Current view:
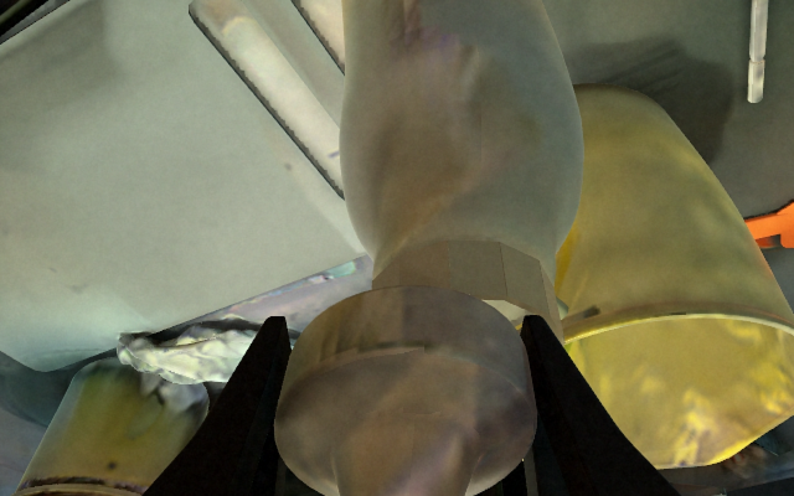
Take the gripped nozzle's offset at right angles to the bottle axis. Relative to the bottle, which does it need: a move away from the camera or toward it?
away
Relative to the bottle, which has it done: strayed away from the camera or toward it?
toward
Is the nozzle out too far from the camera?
No
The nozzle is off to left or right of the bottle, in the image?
Left
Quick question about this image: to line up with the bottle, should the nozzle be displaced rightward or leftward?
It should be displaced rightward.
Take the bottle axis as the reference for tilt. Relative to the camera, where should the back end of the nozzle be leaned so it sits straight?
Away from the camera
